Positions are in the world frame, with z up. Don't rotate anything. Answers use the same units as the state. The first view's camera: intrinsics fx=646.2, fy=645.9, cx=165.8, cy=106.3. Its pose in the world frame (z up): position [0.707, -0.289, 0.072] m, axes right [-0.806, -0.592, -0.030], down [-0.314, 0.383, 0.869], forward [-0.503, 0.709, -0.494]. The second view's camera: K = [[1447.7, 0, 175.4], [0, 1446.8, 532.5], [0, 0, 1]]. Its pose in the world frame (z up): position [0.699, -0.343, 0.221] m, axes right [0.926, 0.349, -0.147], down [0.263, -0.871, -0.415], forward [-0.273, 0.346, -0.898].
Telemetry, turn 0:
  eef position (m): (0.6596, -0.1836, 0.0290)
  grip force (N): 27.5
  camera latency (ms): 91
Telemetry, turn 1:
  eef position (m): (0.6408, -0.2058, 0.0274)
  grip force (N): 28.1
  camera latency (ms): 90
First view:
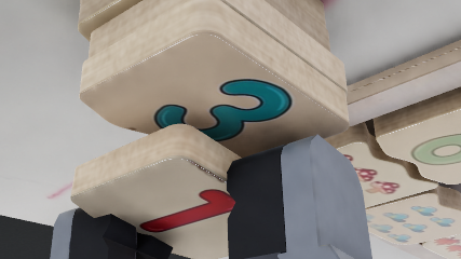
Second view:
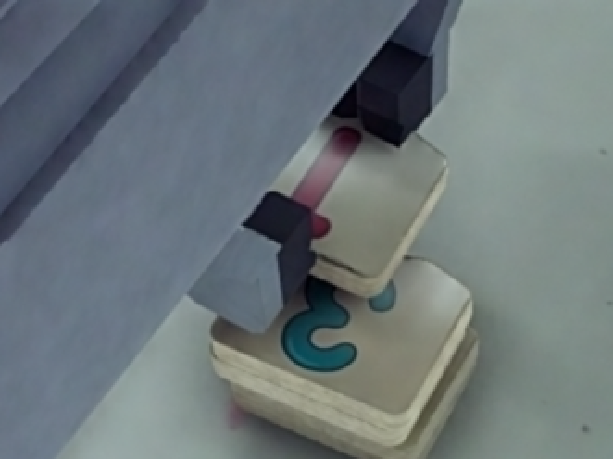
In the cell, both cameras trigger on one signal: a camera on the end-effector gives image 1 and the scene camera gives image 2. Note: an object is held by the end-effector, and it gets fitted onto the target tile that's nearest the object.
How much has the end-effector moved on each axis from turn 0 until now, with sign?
(-0.0188, -0.0222, -0.0016)
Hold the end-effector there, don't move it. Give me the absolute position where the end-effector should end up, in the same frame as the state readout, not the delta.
(0.6408, -0.2058, 0.0274)
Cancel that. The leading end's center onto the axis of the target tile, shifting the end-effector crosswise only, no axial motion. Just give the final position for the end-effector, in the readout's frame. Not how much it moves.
(0.6504, -0.2237, 0.0274)
